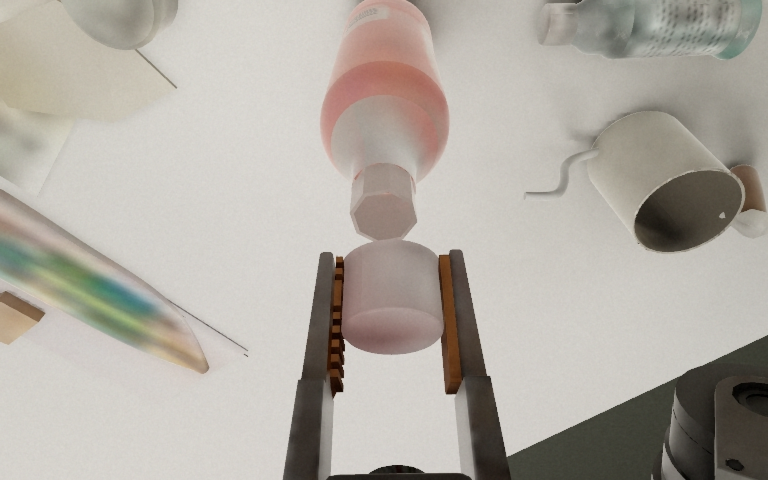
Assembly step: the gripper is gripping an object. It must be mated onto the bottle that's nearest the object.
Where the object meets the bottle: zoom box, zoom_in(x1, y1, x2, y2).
zoom_in(280, 150, 530, 400)
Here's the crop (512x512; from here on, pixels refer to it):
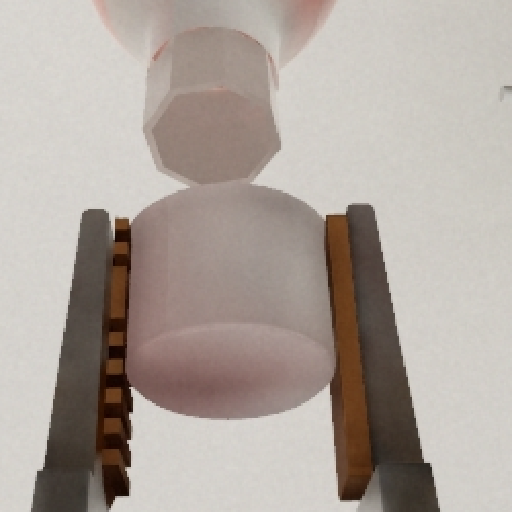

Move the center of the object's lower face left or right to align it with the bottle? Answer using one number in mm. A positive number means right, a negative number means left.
-2.4

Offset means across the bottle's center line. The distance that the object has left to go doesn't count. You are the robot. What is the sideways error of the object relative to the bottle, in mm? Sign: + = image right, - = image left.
+2.4 mm

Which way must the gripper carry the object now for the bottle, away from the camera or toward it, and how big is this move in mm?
Toward the camera, 2.1 mm.

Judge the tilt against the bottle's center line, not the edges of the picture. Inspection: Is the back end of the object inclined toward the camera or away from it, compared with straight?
The back end is inclined 14° away from the camera.

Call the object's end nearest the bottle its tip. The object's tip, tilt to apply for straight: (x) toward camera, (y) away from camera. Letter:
y
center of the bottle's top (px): (212, 137)
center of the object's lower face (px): (227, 245)
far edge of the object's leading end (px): (227, 298)
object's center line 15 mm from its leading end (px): (229, 331)
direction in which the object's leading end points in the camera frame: [-0.01, -0.79, 0.61]
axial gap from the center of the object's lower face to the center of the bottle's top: 25.8 mm
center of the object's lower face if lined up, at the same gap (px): (211, 235)
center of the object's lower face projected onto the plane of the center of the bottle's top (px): (225, 147)
